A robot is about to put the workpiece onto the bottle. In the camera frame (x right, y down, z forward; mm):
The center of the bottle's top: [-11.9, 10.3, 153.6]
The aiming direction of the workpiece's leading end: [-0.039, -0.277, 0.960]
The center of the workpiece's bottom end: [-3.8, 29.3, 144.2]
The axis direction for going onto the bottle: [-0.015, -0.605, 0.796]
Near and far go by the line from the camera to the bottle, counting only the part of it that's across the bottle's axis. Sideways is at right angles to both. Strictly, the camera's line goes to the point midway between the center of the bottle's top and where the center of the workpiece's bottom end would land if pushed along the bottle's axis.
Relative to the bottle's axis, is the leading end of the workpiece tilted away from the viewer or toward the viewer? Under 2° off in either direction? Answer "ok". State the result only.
away
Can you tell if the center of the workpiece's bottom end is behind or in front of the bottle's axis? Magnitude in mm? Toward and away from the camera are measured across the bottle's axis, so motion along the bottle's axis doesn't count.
behind, 9.1 mm
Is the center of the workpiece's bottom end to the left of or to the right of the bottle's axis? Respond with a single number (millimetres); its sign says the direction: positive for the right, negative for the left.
8.4
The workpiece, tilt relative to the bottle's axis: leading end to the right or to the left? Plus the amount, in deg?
0°
